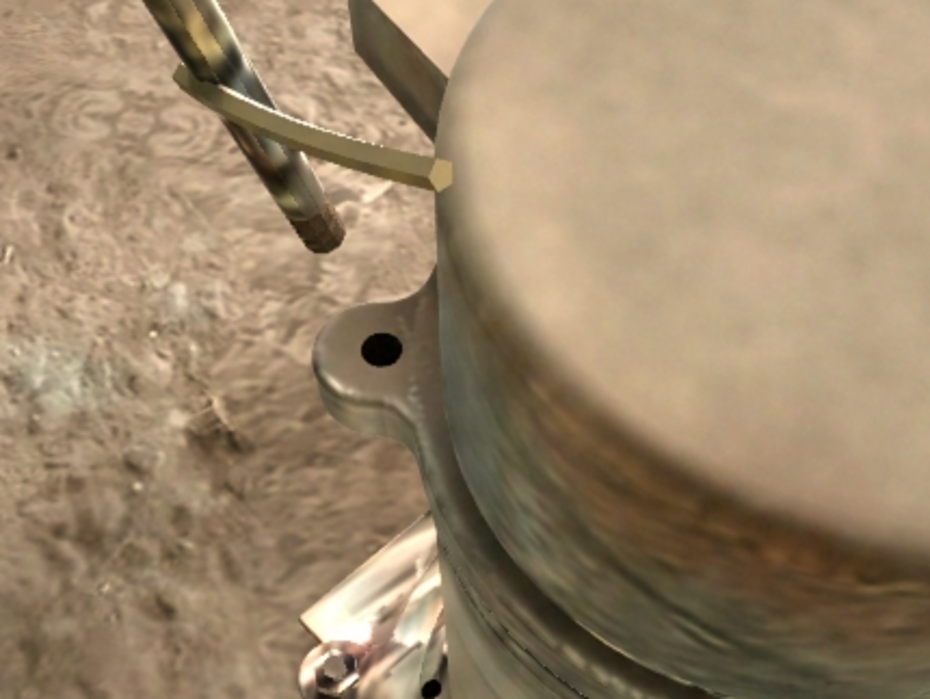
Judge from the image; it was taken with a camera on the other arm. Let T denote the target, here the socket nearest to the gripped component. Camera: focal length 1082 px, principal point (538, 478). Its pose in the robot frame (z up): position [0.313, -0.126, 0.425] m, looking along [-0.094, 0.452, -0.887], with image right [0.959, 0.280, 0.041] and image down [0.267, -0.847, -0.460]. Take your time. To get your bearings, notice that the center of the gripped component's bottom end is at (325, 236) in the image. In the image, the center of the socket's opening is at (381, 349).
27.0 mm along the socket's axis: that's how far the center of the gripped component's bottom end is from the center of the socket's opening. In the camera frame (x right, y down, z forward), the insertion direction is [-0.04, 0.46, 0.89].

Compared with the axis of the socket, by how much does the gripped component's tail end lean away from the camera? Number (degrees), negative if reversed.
-6
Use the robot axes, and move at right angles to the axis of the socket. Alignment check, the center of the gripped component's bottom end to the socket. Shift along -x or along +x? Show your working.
Move right ≈ 4.5 mm, along [0.88, 0.48, 0.00]
Move farther from the camera ≈ 1.4 mm, along [-0.48, 0.88, 0.00]
x: 4.5 × 0.88 + 1.4 × -0.48 = 3.3 mm
=> +x
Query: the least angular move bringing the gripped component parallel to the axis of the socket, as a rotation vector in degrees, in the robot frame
[-11, 8, 0]
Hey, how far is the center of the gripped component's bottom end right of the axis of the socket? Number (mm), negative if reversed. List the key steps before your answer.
Bottom at (325, 236), socket at (381, 349)
Gap along the axis ≈ 27.0 mm
Pushed straight in, it lands at (351, 363)
Its miss has a component of 32.1 px left
Scale that way ≈ 7.13 px/mm
Offset = 32.1 / 7.13 = 4.5 mm
=> -4.5
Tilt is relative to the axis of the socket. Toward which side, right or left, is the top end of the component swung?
left
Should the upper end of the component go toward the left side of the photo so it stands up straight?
No
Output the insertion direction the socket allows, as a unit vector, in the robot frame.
[0.00, 0.00, -1.00]
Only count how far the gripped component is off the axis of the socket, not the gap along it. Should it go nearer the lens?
No
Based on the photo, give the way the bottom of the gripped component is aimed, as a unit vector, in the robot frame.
[0.14, 0.19, -0.97]
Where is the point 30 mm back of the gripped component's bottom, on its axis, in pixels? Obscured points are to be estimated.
(219, 64)
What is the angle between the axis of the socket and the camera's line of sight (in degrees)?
34 degrees
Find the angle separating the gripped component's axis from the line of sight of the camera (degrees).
37 degrees
